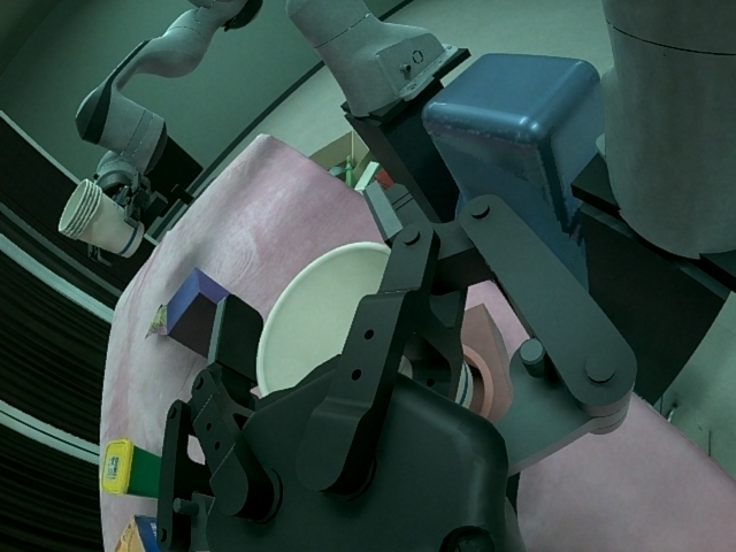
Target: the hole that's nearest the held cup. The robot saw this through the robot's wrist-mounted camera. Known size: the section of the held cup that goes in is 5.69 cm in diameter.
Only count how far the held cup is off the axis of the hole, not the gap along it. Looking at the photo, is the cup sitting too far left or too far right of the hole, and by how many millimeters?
Too far right, 1.3 mm
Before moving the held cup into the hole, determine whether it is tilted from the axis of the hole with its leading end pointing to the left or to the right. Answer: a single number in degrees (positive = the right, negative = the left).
1
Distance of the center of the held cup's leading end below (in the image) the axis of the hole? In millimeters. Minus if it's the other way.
2.2
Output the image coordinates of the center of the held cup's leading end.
(426, 392)
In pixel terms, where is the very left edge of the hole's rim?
(389, 405)
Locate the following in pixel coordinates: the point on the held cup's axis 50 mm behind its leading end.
(376, 360)
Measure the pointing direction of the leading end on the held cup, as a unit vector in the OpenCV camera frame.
[0.55, 0.52, 0.65]
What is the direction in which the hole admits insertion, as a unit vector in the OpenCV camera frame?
[0.53, 0.52, 0.67]
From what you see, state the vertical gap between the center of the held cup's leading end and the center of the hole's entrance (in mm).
14.6 mm
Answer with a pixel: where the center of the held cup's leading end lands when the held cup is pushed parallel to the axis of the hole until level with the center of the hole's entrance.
(437, 398)
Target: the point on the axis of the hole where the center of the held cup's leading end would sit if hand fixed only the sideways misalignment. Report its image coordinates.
(424, 389)
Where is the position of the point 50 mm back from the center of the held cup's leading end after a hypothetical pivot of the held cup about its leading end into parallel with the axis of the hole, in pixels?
(378, 360)
